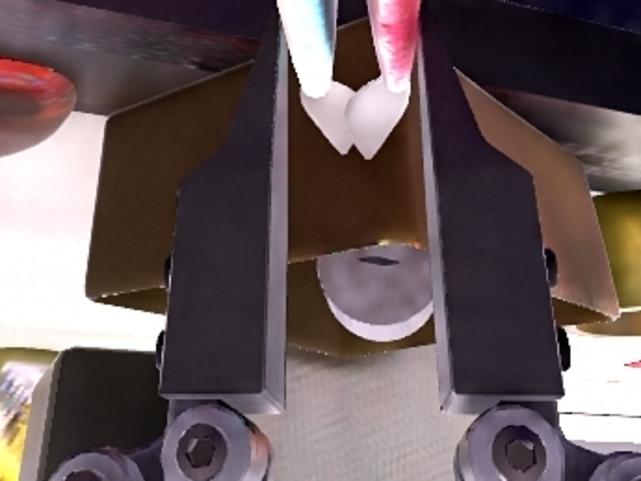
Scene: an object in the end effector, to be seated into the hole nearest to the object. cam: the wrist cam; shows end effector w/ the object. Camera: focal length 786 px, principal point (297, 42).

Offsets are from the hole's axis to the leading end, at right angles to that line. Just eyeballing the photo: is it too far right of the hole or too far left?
It's too far left.
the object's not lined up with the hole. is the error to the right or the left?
to the left
